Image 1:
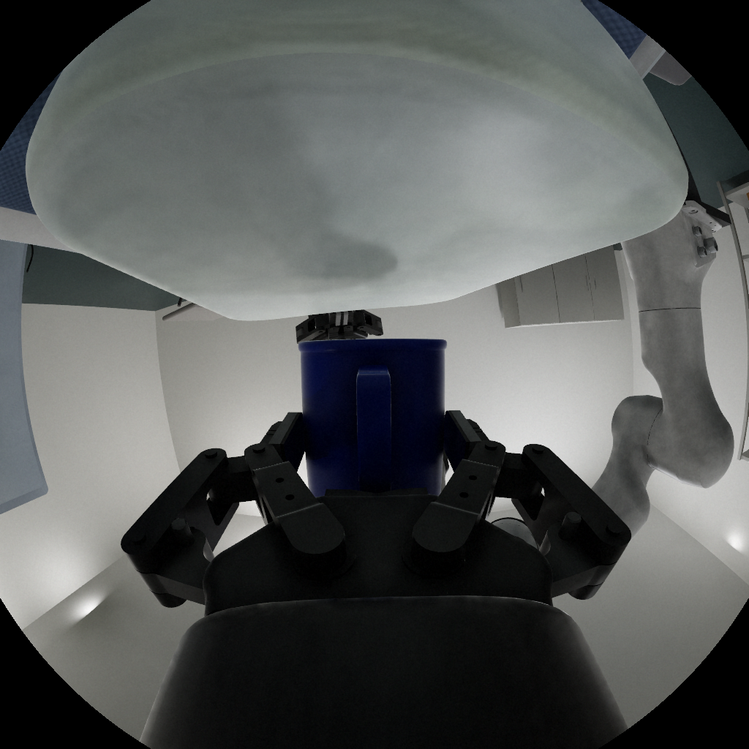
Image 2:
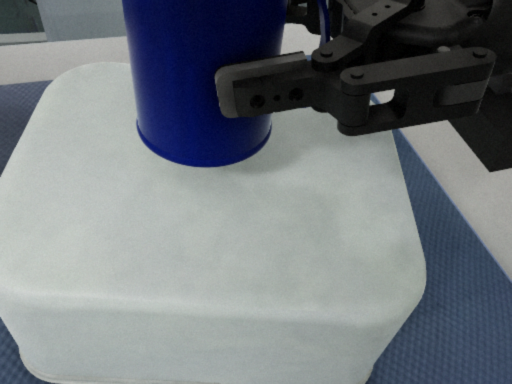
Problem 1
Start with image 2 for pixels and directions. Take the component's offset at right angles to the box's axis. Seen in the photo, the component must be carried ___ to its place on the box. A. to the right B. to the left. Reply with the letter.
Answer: A

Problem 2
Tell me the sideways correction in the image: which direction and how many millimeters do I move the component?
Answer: Right, 7.6 mm

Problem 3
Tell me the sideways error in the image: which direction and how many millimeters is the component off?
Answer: Left, 7.6 mm

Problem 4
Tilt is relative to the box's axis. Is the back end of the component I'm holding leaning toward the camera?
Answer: No.

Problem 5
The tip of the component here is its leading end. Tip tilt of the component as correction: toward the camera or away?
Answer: As correction, the tip should be tilted 5.3° away from the camera.
